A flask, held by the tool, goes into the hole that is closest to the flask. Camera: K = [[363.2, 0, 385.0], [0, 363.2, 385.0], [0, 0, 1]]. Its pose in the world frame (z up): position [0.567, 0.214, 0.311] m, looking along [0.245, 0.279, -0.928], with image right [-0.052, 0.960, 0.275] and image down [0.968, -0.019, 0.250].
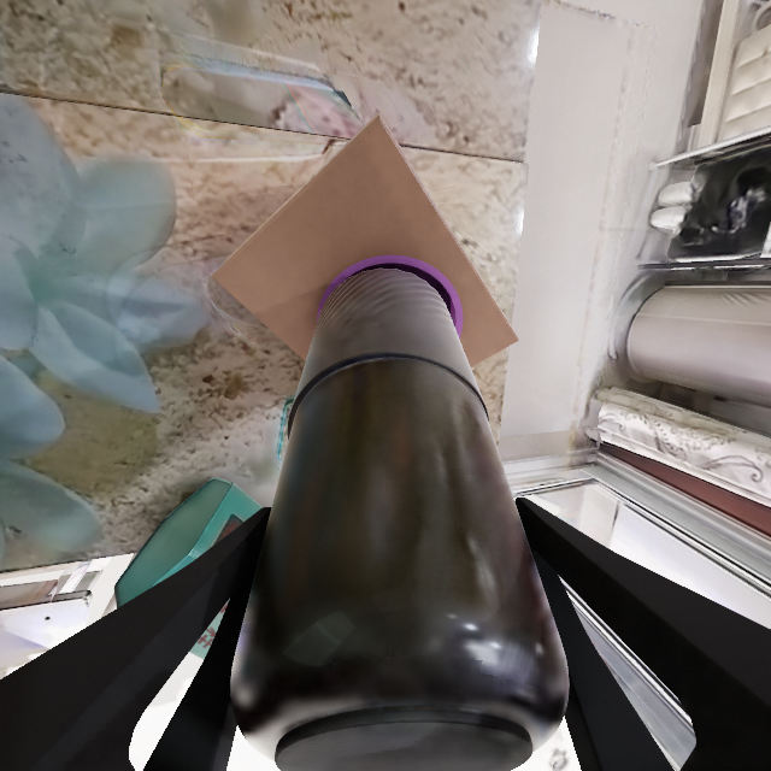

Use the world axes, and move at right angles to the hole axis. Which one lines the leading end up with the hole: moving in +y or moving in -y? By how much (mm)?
+y, 3 mm
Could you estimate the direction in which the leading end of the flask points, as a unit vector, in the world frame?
[-0.33, 0.23, -0.92]
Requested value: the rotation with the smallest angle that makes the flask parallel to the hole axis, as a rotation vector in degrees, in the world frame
[-1, 5, 2]
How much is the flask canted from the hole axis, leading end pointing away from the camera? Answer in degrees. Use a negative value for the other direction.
+6
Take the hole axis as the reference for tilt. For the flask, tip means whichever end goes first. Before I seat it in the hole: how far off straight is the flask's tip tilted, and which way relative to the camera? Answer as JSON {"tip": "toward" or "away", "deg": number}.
{"tip": "away", "deg": 6}
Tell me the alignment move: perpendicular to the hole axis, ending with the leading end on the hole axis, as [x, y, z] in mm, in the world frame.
[-0.4, 3.4, 1.0]
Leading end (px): [384, 335]
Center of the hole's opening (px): [390, 327]
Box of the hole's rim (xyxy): [324, 263, 455, 379]
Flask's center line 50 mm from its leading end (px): [386, 380]
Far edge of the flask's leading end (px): [387, 390]
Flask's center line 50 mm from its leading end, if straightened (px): [386, 388]
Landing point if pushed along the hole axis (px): [384, 328]
